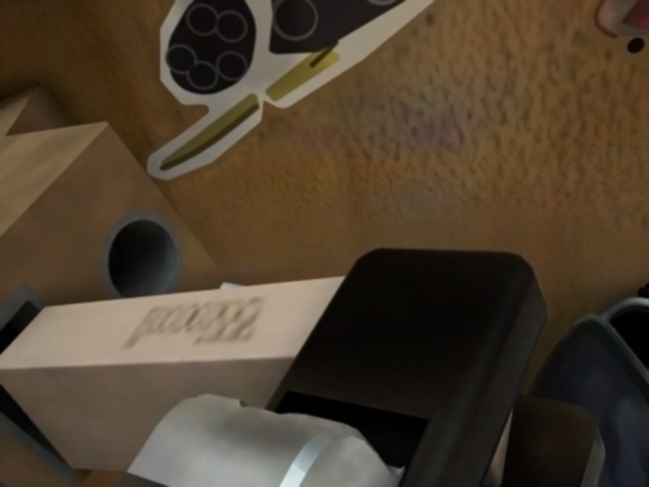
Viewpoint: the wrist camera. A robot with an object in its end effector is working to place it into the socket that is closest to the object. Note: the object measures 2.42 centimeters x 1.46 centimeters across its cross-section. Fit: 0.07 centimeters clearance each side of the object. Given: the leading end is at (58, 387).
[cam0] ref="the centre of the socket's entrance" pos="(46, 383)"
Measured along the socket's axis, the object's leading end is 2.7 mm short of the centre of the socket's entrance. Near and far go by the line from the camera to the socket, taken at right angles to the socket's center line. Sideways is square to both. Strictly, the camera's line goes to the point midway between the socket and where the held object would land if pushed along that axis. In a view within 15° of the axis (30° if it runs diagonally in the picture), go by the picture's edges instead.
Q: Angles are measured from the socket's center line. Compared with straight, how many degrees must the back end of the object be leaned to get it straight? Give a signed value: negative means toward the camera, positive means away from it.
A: -5°
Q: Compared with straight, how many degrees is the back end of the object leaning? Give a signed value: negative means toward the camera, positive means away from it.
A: +5°
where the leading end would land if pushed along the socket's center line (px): (49, 385)
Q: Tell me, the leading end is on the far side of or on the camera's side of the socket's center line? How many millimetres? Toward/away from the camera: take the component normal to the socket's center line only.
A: far side, 1 mm
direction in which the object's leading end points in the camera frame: [-0.86, 0.11, 0.50]
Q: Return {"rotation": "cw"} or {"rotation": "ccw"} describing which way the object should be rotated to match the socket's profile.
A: {"rotation": "ccw"}
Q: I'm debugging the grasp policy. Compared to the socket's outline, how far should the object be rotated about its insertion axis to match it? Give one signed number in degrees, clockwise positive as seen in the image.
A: -8°
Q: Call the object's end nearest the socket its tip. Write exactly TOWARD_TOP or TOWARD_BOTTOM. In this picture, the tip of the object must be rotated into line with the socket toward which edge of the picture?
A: TOWARD_TOP
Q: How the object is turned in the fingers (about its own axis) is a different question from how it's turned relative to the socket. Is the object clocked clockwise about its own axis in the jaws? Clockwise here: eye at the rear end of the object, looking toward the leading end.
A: yes
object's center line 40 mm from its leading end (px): (249, 384)
